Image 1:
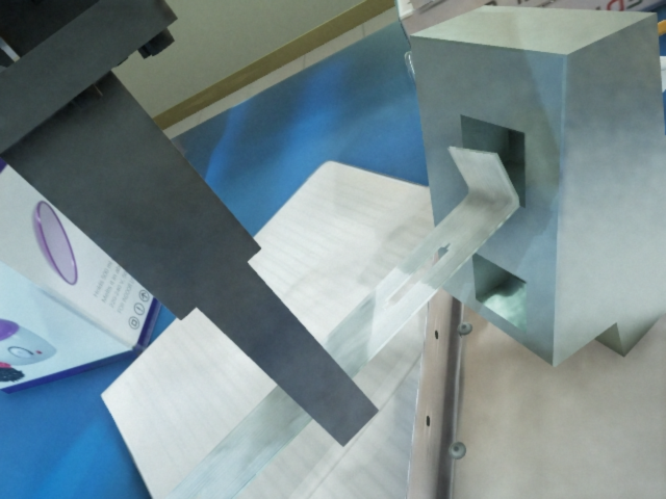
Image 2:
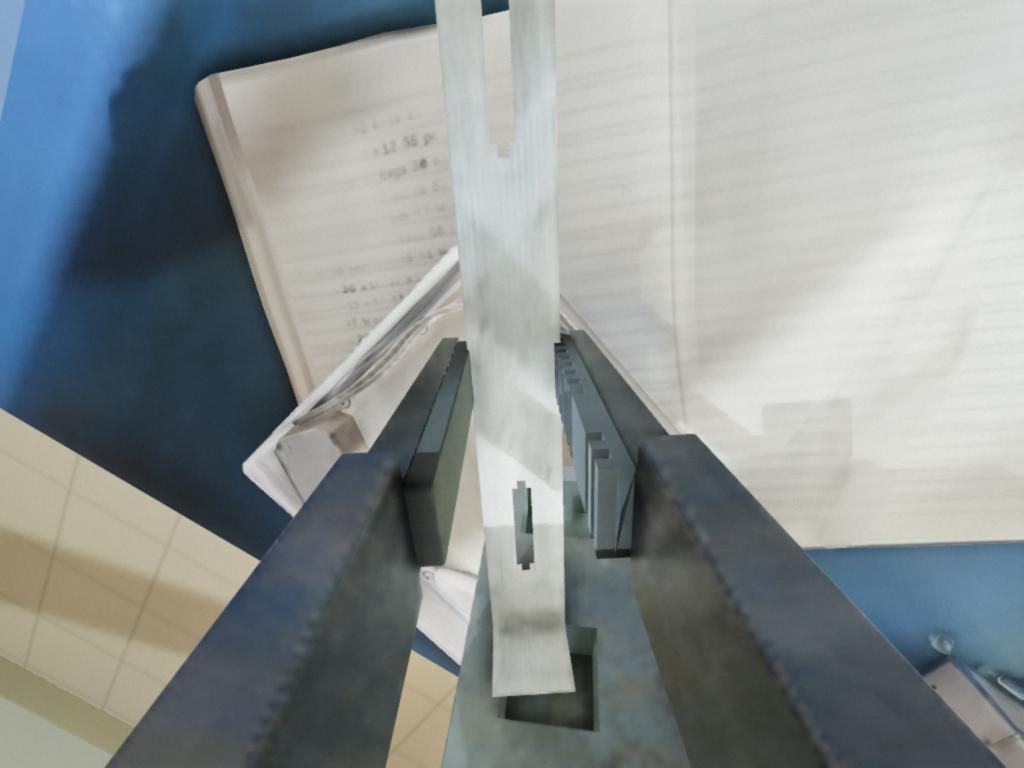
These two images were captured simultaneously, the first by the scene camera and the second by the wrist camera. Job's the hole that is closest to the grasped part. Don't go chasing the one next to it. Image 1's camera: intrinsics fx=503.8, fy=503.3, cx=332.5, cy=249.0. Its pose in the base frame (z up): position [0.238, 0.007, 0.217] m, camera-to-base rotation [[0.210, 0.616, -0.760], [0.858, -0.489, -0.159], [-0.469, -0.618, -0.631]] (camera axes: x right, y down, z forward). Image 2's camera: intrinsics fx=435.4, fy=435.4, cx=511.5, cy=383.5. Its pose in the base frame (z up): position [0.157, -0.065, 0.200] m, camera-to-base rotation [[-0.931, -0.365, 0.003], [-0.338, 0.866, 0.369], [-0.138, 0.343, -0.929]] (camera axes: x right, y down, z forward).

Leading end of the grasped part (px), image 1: x=484, y=174
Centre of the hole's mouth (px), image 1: x=492, y=160
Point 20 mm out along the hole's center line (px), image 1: x=438, y=188
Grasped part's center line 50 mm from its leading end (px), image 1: x=357, y=300
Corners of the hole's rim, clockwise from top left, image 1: x=460, y=114, x=524, y=132, x=525, y=208, x=465, y=182
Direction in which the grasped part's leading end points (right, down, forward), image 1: [0.71, -0.69, 0.16]
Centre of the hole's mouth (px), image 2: x=550, y=670
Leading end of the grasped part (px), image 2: x=531, y=657
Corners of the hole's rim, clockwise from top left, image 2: x=509, y=618, x=596, y=628, x=599, y=732, x=497, y=717
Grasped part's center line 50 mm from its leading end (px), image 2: x=521, y=484
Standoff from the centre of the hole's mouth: 7 mm
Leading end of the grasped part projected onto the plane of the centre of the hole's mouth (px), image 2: x=531, y=669
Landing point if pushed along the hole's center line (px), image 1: x=504, y=163
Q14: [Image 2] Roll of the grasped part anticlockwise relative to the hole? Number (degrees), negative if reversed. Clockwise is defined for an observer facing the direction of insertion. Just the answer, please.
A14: +9
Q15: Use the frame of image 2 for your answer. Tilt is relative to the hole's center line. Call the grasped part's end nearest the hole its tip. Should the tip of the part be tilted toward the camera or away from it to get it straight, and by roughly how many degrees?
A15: Away from the camera, 18°
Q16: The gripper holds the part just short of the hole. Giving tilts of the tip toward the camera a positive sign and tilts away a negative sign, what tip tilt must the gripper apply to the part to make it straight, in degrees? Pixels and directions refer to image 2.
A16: -18°
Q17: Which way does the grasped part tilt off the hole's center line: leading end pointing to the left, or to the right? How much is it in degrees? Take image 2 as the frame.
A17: Right, 1 degree
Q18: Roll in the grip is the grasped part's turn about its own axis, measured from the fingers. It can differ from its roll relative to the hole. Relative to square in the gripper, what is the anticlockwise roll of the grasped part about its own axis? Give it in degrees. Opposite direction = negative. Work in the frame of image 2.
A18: +1
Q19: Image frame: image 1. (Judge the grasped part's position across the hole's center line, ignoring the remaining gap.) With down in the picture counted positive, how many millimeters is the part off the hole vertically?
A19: 2 mm
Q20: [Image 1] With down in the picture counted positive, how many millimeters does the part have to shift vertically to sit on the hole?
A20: -2 mm
